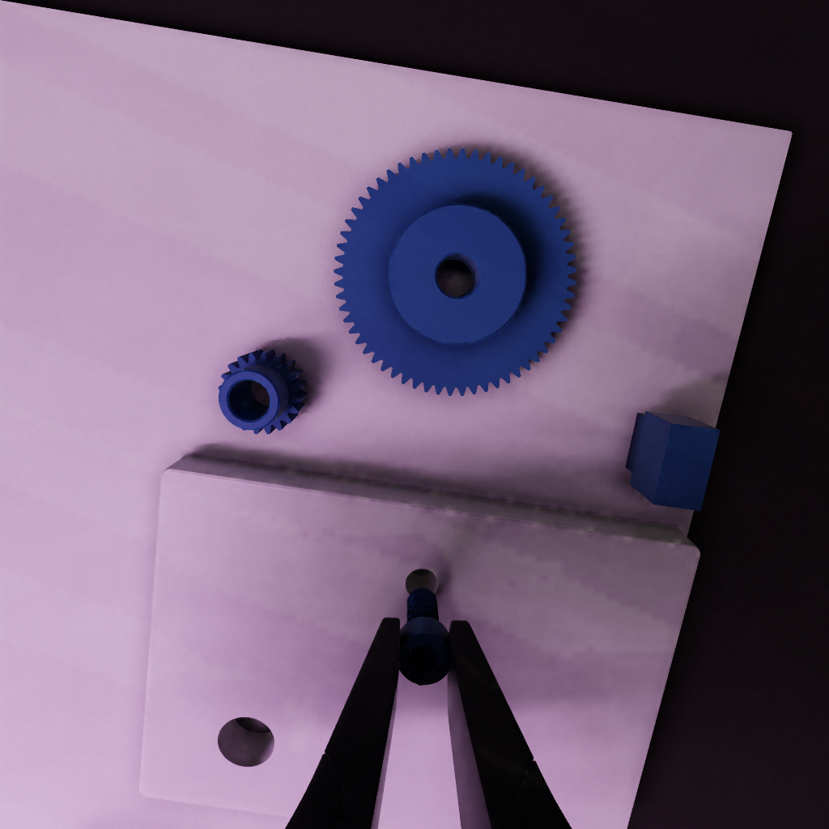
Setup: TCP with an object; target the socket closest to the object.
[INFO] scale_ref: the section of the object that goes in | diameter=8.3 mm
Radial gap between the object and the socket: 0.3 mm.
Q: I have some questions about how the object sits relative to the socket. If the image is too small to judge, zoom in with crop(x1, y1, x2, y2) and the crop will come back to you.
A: crop(350, 560, 510, 720)
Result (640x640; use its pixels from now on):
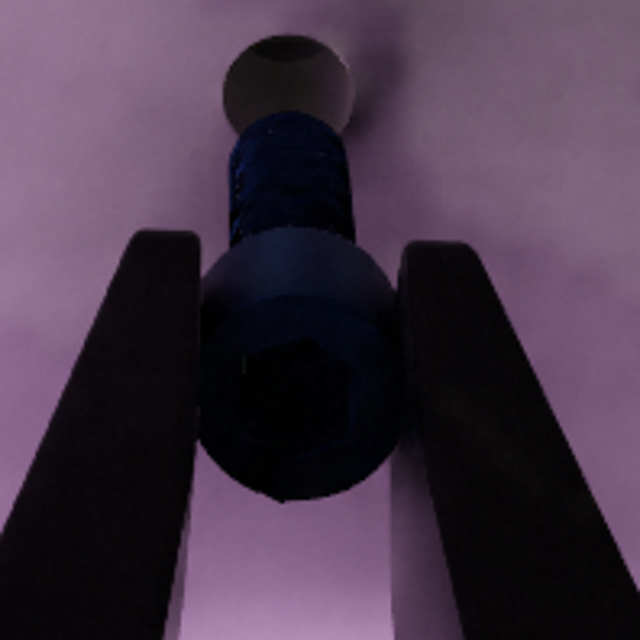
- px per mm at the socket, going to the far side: 13.2
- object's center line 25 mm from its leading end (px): (294, 364)
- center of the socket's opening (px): (288, 96)
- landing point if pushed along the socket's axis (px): (287, 135)
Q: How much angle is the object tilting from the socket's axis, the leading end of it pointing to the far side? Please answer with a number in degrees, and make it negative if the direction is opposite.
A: +3
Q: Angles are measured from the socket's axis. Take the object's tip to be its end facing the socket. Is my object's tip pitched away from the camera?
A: Yes.
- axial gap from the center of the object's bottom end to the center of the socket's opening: 4.0 mm
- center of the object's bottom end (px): (288, 164)
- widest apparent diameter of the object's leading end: 121 px
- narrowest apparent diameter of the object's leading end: 113 px
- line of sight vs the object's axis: 26°
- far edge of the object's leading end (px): (288, 221)
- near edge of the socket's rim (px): (287, 36)
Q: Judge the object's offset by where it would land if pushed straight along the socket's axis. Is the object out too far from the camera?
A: Yes
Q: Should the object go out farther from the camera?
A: No
